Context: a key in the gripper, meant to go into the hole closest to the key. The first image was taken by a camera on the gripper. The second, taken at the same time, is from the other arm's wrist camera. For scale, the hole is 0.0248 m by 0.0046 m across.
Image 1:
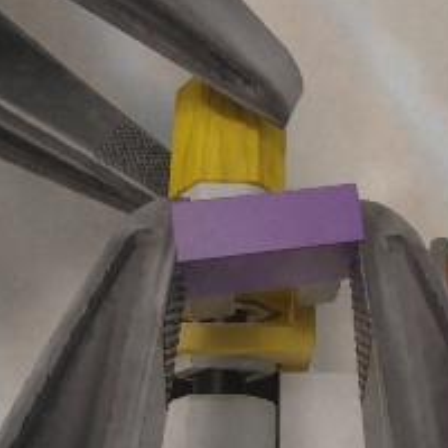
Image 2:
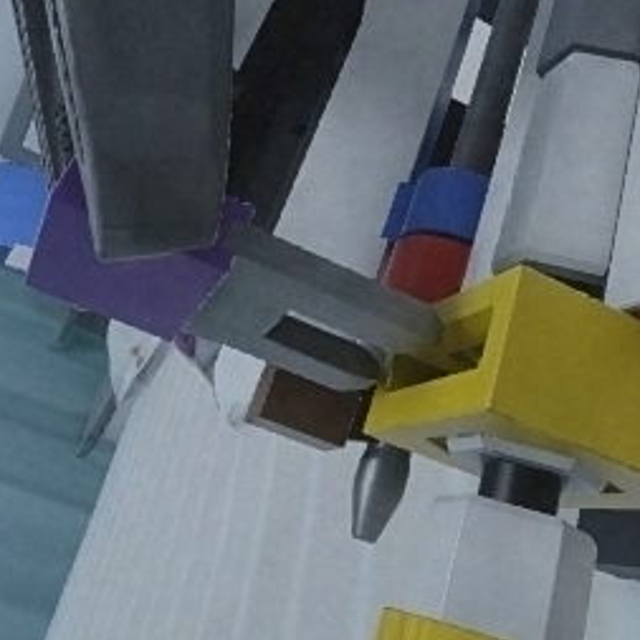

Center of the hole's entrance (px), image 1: [220, 306]
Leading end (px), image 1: [262, 304]
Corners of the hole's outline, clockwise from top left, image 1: [148, 287], [294, 288], [294, 325], [145, 324]
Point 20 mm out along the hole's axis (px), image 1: [217, 272]
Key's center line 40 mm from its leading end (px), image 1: [267, 227]
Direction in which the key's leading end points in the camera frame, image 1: [-0.09, 0.44, 0.89]
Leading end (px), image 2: [403, 360]
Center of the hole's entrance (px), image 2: [434, 353]
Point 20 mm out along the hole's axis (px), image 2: [272, 285]
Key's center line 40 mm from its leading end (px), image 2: [76, 222]
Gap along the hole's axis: 1 mm
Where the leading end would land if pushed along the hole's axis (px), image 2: [409, 363]
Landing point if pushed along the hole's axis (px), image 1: [262, 305]
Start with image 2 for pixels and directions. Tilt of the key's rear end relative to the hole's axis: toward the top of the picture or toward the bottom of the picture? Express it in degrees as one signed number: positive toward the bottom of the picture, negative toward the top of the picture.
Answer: 0
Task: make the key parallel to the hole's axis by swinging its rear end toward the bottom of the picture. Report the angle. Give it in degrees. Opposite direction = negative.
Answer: 0
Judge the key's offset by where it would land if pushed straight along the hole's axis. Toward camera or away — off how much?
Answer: 7 mm away from the camera.
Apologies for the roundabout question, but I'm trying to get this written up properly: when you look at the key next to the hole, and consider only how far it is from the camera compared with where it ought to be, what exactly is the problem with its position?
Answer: It's too far from the camera
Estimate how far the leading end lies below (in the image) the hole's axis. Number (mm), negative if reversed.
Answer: 2
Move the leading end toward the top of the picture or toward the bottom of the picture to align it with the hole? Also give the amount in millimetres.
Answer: Up, 2 mm
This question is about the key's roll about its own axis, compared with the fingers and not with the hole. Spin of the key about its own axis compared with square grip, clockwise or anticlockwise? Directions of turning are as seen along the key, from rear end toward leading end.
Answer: Anticlockwise
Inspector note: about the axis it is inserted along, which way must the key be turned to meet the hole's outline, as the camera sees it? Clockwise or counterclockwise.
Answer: clockwise
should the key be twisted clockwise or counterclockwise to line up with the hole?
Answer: clockwise
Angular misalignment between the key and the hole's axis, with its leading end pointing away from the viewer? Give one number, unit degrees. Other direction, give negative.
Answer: 0
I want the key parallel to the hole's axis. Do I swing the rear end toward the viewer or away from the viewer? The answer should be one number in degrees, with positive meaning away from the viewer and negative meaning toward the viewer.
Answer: 0
